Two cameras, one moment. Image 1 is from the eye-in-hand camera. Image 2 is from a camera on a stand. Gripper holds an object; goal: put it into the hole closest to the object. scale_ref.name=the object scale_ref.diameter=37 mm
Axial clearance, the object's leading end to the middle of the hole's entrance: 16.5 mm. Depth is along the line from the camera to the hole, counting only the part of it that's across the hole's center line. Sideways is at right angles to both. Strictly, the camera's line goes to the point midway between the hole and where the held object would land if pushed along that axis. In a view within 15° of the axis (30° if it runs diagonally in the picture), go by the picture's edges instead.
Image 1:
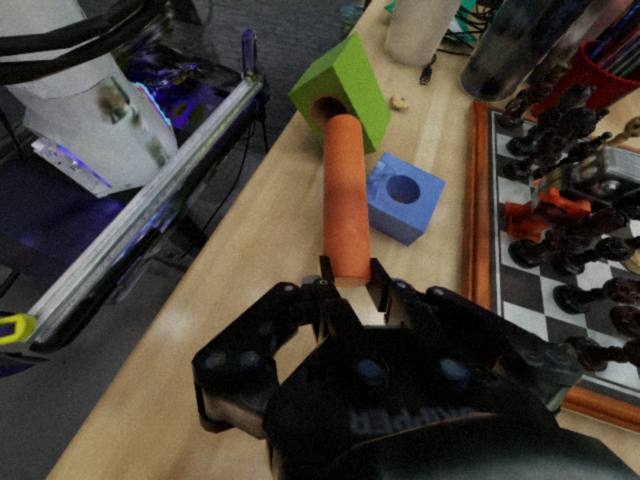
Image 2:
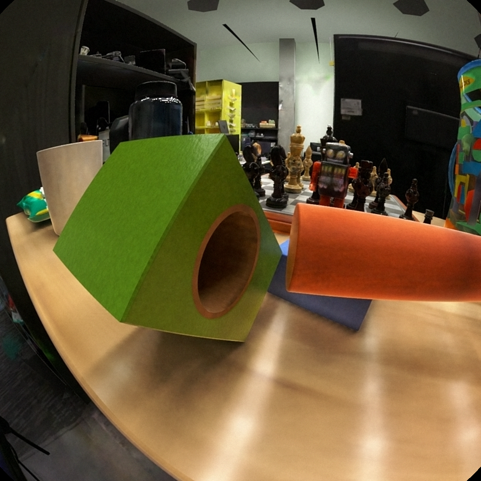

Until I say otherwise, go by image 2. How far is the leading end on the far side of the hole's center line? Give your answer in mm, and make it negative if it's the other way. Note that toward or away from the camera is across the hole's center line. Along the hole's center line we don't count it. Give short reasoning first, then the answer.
Image 2: leading end at x=291, y=247, hole at x=232, y=263
Image 1: leading end at x=342, y=130, hole at x=330, y=117
Let g be the gap along the axis, d the offset away from image 2's camera, and s the offset downward in image 2
s ≈ -13.1 mm
In image 2 it looks 20.8 mm out along the axis: 0.88 g + 0.47 d + 0.04 s = 20.8
In image 1 it looks 16.8 mm across the axis (right is positive): 0.98 d - 0.19 s = 16.8
Solving: g = 16.4 mm, d = 14.6 mm
=> 14.6
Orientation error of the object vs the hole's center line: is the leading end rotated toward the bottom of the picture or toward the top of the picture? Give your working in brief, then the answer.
Leading end at x=291, y=247
50 mm back along its center line: x=396, y=259
If it were straight, that would be at x=408, y=279
The difference has a component of 20.0 px toward the top of the picture
At about 2.39 px/mm, that's 20.0 / 2.39 = 8.4 mm
Its rear end leans asin(8.4 / 50) = 10° that way, so its leading end points toward the bottom of the picture
=> Down
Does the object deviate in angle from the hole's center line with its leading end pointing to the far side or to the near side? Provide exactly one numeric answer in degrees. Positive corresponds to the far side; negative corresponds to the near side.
-20
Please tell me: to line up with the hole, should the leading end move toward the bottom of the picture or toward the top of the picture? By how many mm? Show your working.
Leading end at x=291, y=247, hole at x=232, y=263
Gap along the axis ≈ 16.5 mm
Pushed straight in, it lands at x=256, y=237
Its miss has a component of 31.9 px toward the top of the picture
Scale that way ≈ 2.43 px/mm
Offset = 31.9 / 2.43 = 13.1 mm
=> Down, 13.1 mm
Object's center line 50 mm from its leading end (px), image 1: x=343, y=171
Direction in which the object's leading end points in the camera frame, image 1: [0.02, -0.92, 0.39]
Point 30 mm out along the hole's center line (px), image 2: x=307, y=288
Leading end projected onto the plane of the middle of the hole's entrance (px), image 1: x=348, y=120
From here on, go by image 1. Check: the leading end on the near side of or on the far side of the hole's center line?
Near side
